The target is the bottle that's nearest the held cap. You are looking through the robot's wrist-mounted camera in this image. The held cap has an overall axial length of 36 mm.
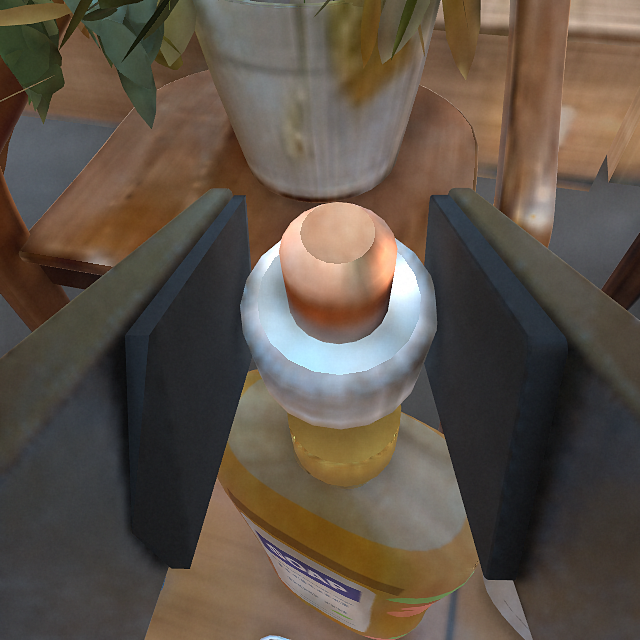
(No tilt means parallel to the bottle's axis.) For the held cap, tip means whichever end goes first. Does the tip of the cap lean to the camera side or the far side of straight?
It leans to the far side, by 8.9°.
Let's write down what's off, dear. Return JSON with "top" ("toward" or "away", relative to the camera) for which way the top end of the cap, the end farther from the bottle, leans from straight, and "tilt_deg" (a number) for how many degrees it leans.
{"top": "toward", "tilt_deg": 8.9}
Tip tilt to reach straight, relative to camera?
8.9° toward the camera.
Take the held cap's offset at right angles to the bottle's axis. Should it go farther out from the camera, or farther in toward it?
Farther in toward the camera, 1.7 mm.
